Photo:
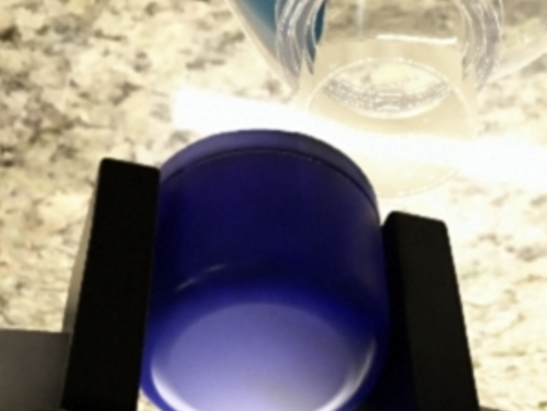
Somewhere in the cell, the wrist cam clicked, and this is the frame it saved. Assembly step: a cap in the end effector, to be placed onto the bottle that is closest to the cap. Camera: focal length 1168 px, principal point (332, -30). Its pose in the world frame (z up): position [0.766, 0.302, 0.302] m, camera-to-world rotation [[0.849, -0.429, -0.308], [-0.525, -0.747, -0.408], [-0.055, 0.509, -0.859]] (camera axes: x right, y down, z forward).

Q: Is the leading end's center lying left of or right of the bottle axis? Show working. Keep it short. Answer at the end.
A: Leading end at (259, 220), bottle at (386, 128)
Gap along the axis ≈ 14.5 mm
Pushed straight on, it lands at (270, 148)
Its miss has a component of 113.3 px left
Scale that way ≈ 7.28 px/mm
Offset = 113.3 / 7.28 = 15.6 mm
=> Left

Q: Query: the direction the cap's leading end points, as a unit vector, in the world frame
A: [-0.09, 0.06, -0.99]

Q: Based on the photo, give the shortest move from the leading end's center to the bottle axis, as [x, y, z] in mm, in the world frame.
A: [15.7, -4.8, 0.0]

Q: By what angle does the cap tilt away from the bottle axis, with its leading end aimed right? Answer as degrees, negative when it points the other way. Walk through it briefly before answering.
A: Leading end at (259, 220)
20 mm back along its center line: (258, 343)
If it were straight, that would be at (240, 342)
The difference has a component of 18.5 px right
At about 8.83 px/mm, that's 18.5 / 8.83 = 2.1 mm
Its back end leans asin(2.1 / 20) = 6° that way, so its leading end points left
=> -6

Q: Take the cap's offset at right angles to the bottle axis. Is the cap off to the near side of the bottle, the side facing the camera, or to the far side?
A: far

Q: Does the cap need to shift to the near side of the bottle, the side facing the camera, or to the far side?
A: near

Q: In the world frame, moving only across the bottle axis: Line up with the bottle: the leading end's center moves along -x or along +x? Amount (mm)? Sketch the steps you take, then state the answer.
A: Move right ≈ 15.6 mm, along [0.81, -0.59, 0.00]
Move farther from the camera ≈ -5.4 mm, along [-0.59, -0.81, 0.00]
x: 15.6 × 0.81 + -5.4 × -0.59 = 15.8 mm
=> +x, 15.8 mm

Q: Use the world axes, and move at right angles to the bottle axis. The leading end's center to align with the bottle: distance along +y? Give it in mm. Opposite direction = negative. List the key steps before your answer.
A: Move right ≈ 15.6 mm, along [0.81, -0.59, 0.00]
Move farther from the camera ≈ -5.4 mm, along [-0.59, -0.81, 0.00]
y: 15.6 × -0.59 + -5.4 × -0.81 = -4.8 mm
=> -4.8

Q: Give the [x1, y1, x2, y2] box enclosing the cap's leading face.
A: [139, 125, 379, 305]

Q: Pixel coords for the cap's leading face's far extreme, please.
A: (254, 306)

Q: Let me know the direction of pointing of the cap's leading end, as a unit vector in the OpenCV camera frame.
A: [-0.05, -0.51, 0.86]
